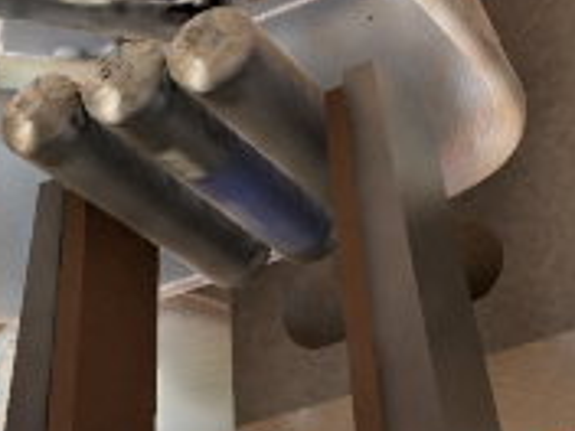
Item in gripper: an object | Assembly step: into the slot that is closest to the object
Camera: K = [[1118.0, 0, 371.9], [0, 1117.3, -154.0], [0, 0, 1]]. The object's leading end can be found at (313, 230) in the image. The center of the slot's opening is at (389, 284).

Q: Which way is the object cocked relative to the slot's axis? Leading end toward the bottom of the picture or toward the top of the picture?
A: down

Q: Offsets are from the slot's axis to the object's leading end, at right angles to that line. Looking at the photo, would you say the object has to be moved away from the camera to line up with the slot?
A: No

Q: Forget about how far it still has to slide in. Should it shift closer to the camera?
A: Yes

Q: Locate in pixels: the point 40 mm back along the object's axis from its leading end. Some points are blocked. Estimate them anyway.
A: (136, 91)

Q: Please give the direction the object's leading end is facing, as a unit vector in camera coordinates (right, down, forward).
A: [0.43, 0.60, 0.68]

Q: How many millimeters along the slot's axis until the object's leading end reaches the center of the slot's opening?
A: 12.9 mm

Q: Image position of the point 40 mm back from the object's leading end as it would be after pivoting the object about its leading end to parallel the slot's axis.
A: (128, 106)

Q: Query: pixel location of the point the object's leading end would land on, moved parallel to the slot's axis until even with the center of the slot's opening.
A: (359, 261)
